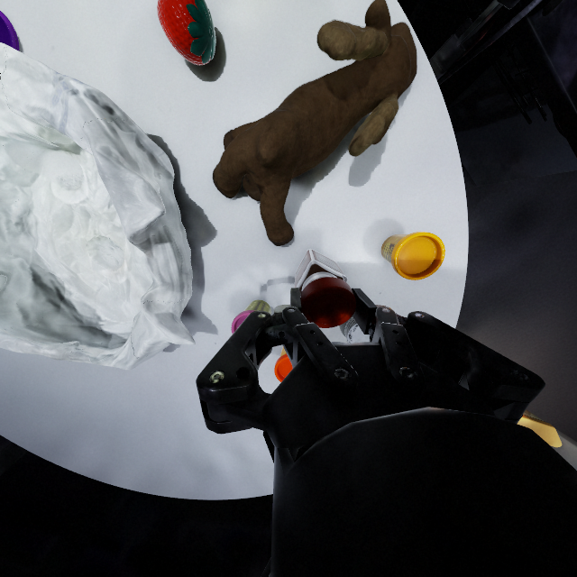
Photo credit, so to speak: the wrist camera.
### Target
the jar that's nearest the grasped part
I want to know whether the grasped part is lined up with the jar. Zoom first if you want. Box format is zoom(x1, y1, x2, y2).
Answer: zoom(260, 250, 360, 350)
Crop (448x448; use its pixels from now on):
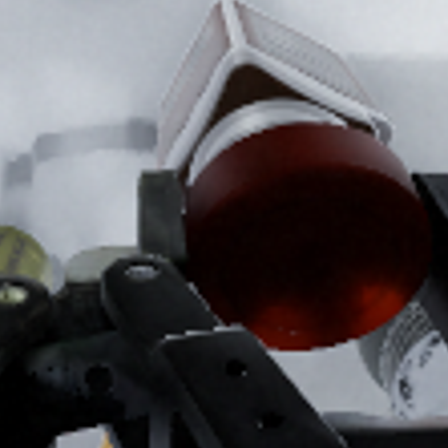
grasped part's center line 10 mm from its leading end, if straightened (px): (302, 241)
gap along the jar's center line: 8 mm
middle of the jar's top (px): (285, 213)
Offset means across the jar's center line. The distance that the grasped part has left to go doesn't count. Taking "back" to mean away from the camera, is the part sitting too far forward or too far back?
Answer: too far forward
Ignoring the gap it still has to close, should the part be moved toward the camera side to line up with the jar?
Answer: No
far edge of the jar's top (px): (310, 296)
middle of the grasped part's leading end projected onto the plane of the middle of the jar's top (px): (291, 204)
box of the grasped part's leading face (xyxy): [179, 121, 414, 304]
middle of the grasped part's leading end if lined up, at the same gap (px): (290, 229)
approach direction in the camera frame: [0.06, -0.34, 0.94]
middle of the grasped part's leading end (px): (295, 219)
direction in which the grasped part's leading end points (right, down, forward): [-0.02, -0.59, 0.81]
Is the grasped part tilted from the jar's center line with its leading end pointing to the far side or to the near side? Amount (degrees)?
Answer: 16 degrees to the near side
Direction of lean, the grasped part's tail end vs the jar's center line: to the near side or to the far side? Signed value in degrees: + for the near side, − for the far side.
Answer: -16
